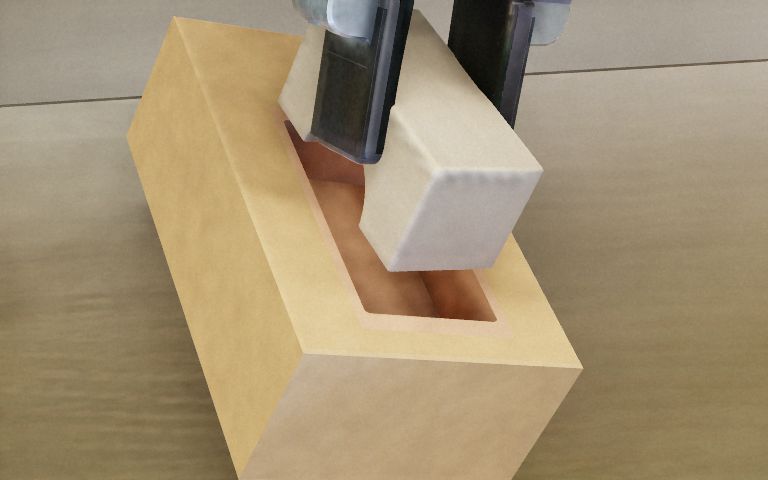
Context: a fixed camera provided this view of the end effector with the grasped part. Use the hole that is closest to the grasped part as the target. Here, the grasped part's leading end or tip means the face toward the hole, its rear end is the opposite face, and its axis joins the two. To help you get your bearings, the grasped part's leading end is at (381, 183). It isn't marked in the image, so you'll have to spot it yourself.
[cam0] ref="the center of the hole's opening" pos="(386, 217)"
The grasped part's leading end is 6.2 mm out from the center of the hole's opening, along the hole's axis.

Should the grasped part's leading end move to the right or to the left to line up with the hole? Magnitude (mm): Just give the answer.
4.7 mm right

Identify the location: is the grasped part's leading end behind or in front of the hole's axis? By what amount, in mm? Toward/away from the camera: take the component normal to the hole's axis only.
2.1 mm behind

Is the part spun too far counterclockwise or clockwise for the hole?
Counterclockwise

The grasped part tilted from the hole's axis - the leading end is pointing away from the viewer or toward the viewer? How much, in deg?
1 degree toward
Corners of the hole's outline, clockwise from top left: (282, 119), (405, 134), (498, 322), (365, 313)
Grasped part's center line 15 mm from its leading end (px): (405, 132)
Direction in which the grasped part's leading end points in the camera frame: [-0.36, 0.75, 0.55]
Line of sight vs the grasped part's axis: 58 degrees
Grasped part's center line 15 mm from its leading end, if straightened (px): (406, 134)
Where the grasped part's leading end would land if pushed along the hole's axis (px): (371, 203)
